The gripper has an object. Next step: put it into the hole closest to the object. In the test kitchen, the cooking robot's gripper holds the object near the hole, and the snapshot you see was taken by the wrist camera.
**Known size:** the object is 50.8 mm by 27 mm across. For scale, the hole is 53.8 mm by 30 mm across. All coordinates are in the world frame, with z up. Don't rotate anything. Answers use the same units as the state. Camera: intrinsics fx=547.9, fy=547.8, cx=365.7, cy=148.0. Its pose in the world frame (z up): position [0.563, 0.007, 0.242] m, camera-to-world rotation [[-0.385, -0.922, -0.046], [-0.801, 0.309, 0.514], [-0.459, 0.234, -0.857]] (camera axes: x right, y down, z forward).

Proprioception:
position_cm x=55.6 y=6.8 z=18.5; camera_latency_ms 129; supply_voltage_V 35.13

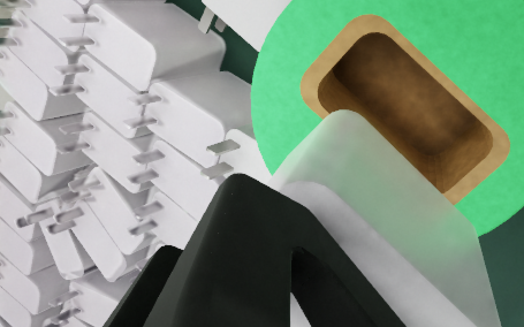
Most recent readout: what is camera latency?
129 ms

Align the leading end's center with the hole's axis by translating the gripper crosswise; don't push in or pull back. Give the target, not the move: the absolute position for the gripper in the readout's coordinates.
x=56.3 y=5.8 z=18.4
